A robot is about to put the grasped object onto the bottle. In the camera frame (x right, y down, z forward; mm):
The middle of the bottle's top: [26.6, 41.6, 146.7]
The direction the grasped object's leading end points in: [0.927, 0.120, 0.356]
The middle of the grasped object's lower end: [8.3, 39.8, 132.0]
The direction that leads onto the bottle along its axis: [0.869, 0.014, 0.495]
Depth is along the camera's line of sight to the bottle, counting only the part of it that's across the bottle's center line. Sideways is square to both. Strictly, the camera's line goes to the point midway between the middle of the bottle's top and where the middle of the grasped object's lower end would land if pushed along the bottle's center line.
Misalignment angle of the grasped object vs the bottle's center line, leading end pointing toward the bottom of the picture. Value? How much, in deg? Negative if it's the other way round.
9
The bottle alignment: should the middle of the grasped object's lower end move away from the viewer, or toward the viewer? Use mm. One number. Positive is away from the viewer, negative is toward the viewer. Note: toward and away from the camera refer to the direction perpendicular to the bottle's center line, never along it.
3.9
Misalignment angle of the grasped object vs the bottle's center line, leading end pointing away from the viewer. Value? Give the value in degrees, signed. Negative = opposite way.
-6
